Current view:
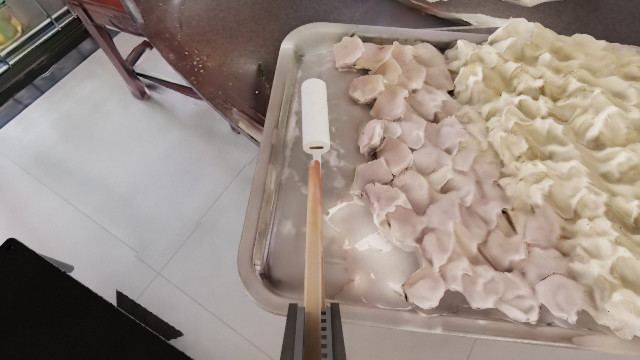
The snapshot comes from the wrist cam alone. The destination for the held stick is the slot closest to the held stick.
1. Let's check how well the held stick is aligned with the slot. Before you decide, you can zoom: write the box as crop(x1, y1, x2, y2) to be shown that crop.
crop(250, 120, 350, 220)
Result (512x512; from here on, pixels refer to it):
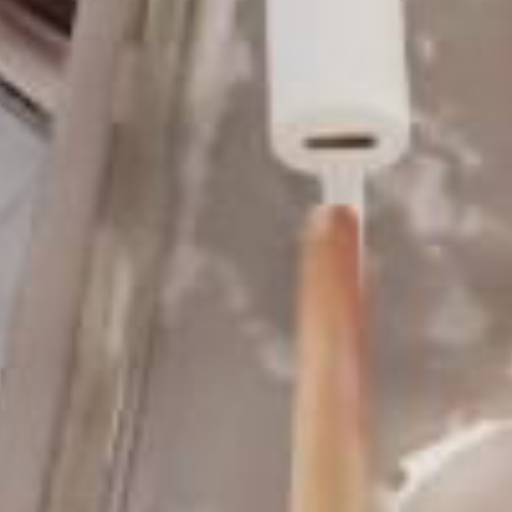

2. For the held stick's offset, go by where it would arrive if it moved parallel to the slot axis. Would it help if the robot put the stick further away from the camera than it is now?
No

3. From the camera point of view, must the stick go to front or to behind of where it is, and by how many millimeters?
To front, 3.5 mm

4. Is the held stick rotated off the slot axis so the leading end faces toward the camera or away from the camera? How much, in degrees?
Away, 20 deg

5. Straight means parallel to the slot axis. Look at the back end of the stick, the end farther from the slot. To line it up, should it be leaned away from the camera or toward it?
Away

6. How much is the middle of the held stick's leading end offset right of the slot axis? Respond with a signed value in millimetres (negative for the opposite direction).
-1.5
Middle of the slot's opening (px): [340, 142]
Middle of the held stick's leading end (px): [331, 211]
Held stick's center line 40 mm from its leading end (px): [330, 461]
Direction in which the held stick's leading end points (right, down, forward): [-0.01, -0.69, 0.72]
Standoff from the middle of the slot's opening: 7.4 mm
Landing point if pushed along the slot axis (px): [328, 158]
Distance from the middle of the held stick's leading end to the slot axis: 3.9 mm
